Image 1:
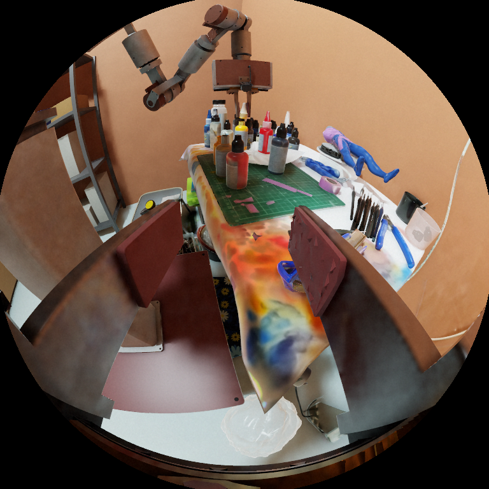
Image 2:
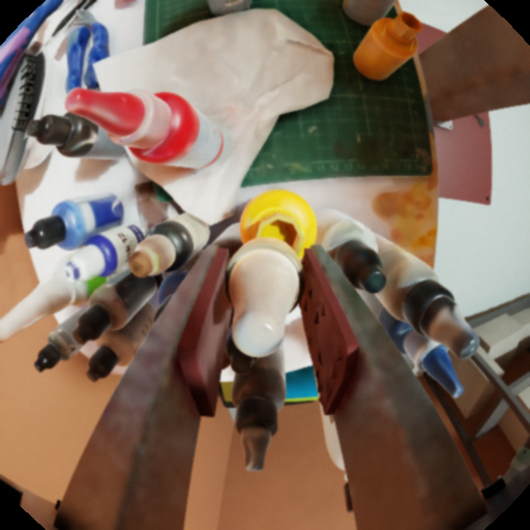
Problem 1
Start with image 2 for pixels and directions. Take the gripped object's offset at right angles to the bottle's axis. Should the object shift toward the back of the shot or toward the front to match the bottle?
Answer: Toward the front
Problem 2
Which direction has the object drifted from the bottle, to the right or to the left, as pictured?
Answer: It has drifted to the left.
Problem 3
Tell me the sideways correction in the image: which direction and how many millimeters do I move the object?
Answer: Right, 4.2 mm
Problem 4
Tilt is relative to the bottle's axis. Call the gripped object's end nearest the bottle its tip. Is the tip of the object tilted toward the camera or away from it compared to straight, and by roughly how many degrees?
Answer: Away from the camera, 9.3°
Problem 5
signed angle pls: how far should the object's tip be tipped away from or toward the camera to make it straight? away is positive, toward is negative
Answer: -9.3°
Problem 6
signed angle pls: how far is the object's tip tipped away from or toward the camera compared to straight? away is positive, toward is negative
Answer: +9.3°
